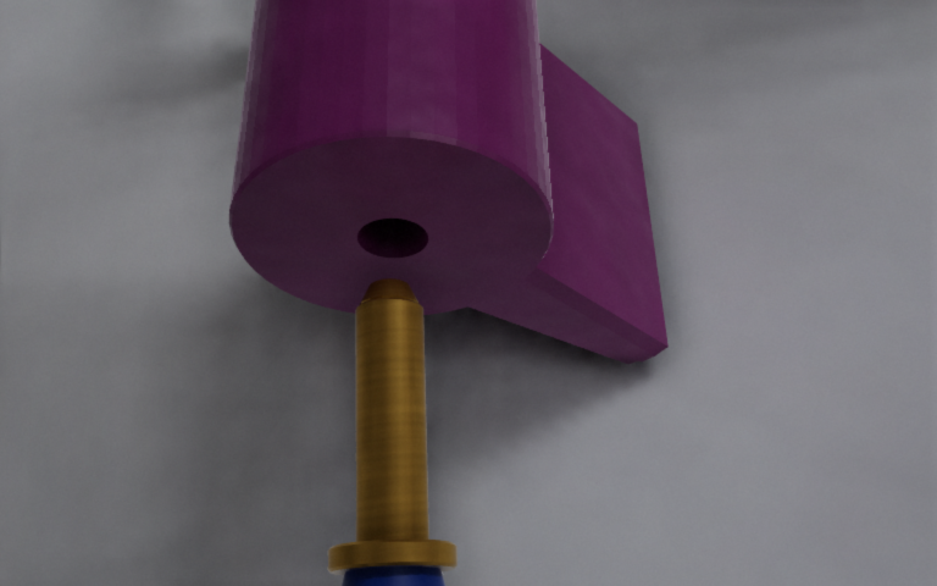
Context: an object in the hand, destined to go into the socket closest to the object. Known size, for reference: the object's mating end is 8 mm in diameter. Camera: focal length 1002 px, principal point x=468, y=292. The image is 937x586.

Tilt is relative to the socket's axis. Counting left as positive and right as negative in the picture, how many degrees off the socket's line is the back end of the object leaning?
-1.8°

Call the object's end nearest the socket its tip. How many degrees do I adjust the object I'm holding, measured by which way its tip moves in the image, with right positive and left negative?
1.8°

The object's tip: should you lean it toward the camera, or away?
away

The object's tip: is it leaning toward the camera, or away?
toward
